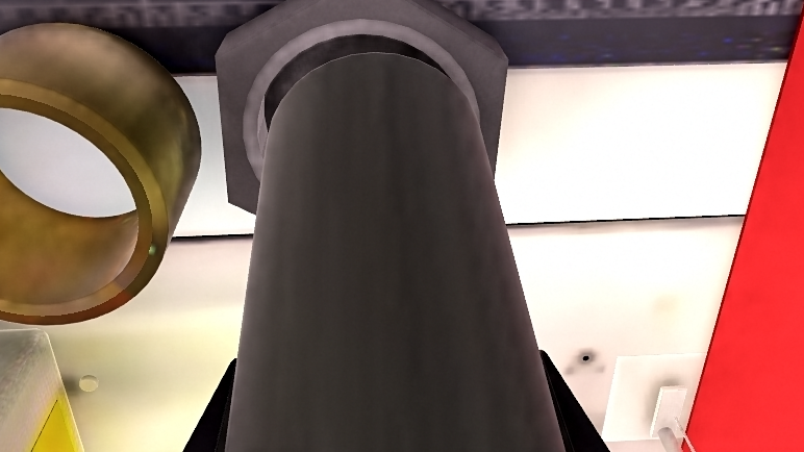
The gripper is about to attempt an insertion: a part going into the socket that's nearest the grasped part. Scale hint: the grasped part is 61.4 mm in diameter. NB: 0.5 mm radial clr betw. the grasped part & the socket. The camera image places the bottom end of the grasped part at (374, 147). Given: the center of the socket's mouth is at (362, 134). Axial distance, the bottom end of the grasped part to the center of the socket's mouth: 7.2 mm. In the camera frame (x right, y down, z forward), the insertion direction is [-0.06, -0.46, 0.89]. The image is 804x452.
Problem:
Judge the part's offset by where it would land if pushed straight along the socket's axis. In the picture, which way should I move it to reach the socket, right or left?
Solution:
left
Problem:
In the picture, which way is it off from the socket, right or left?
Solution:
right
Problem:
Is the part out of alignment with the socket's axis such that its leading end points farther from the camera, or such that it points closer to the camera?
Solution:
closer
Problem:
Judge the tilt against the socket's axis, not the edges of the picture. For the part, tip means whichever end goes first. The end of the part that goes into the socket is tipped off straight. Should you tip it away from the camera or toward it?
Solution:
away
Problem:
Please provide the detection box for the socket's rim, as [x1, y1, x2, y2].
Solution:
[257, 35, 465, 221]
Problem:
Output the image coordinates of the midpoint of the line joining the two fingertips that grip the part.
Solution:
(389, 353)
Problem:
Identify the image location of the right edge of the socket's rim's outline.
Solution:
(466, 129)
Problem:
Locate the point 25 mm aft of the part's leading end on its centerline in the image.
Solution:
(378, 197)
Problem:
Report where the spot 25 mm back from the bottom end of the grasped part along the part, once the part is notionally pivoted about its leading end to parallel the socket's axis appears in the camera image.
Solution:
(377, 190)
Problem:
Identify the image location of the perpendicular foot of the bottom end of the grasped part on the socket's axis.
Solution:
(363, 145)
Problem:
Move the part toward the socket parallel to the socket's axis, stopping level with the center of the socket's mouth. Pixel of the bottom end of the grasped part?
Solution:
(374, 136)
